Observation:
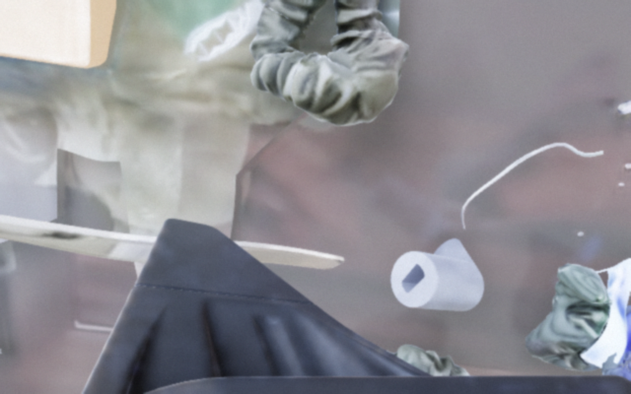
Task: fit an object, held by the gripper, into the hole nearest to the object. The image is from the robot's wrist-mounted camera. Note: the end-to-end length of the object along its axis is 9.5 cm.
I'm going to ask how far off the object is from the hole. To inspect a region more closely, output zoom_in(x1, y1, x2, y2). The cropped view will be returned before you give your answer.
zoom_in(210, 150, 440, 380)
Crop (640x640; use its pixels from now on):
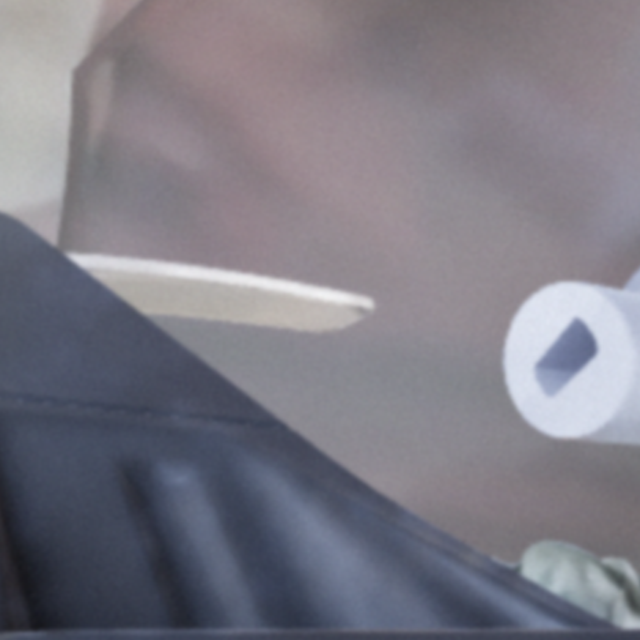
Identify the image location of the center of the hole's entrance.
x=565, y=358
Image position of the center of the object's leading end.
x=360, y=315
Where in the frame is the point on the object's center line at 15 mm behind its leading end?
x=245, y=302
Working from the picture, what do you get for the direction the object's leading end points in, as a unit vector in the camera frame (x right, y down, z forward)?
[0.74, 0.18, 0.65]
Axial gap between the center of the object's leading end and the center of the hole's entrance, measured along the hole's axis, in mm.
24.5 mm
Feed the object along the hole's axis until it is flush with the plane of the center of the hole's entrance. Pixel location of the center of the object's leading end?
x=515, y=338
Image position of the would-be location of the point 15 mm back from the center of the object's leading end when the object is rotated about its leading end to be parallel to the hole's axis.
x=245, y=298
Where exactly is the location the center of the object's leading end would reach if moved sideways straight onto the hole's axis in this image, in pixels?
x=409, y=338
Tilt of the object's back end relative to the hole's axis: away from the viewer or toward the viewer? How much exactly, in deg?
0 deg
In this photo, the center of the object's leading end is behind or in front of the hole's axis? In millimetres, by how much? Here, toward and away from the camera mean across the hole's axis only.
7.1 mm behind
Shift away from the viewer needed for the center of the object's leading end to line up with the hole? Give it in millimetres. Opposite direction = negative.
-7.1
